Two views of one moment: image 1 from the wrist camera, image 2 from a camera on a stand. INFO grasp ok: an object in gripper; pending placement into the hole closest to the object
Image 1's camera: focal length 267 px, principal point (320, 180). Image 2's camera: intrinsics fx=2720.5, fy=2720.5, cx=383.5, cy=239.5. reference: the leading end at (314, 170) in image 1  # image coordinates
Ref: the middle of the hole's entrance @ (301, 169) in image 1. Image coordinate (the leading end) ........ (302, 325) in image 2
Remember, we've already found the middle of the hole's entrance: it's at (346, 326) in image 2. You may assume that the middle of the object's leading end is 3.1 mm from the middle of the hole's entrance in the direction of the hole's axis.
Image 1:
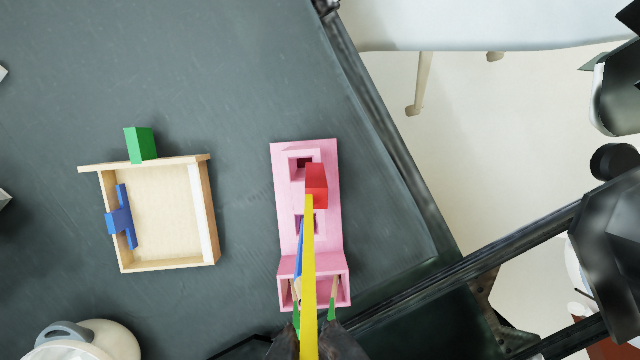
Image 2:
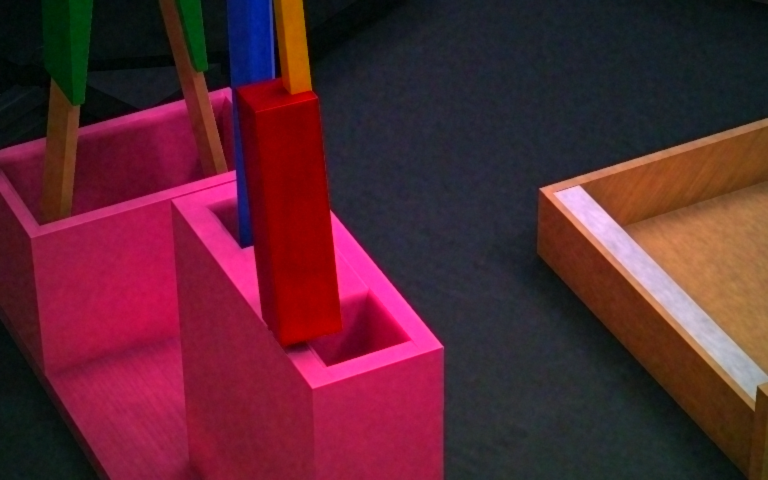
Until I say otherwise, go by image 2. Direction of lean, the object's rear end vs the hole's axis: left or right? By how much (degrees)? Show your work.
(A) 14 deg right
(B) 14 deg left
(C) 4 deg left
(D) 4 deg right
Leading end at (302, 325)
50 mm back along its center line: (280, 132)
If it were straight, that would be at (295, 148)
The difference has a component of 14.9 px left
At about 4.46 px/mm, that's 14.9 / 4.46 = 3.3 mm
Its rear end leans asin(3.3 / 50) = 4° that way, so its leading end points right
So: C
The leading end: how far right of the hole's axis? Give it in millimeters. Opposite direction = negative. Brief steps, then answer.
Leading end at (302, 325), hole at (346, 326)
Gap along the axis ≈ 3.1 mm
Pushed straight in, it lands at (302, 335)
Its miss has a component of 44.3 px left
Scale that way ≈ 4.26 px/mm
Offset = 44.3 / 4.26 = 10.4 mm
So: -10.4
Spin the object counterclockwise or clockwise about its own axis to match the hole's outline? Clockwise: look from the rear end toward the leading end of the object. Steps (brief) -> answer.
Across its leading end, its midline runs from (272, 332) to (332, 317)
Matched to the hole, that would run from (273, 334) to (331, 316)
So it's rolled about 5° clockwise
So: Counterclockwise
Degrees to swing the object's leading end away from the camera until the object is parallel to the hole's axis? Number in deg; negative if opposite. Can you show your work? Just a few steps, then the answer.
Leading end at (302, 325)
50 mm back along its center line: (280, 132)
If it were straight, that would be at (295, 148)
The difference has a component of 18.8 px farther from the camera
At about 2.51 px/mm, that's 18.8 / 2.51 = 7.5 mm
Its rear end leans asin(7.5 / 50) = 9° that way, so its leading end points closer to the camera
So: 9
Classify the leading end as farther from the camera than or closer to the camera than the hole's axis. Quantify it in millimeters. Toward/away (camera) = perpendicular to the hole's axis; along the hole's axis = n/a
Closer, 2.7 mm
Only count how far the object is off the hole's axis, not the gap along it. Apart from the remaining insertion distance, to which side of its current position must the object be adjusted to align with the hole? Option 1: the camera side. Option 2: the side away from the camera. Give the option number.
2
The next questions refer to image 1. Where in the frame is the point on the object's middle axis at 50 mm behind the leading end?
(315, 192)
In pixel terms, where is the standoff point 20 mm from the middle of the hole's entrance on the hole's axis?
(300, 172)
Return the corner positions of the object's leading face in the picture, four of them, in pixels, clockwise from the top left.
(305, 162), (323, 162), (322, 179), (305, 178)
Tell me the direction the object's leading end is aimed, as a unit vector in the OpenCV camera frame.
[-0.04, -0.33, 0.94]
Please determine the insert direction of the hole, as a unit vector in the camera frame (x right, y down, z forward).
[-0.03, -0.17, 0.98]
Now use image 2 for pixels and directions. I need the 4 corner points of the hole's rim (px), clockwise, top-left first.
(284, 314), (368, 288), (409, 339), (324, 366)
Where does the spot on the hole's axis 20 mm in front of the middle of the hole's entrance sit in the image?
(345, 258)
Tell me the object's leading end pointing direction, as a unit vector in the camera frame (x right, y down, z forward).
[0.08, 0.88, 0.47]
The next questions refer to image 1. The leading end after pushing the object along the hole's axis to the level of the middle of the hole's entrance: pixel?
(314, 170)
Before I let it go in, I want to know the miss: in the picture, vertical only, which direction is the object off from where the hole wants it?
Down
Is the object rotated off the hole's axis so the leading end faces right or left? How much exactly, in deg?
Left, 1 deg
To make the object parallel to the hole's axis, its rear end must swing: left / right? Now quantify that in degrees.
Left, 1 deg
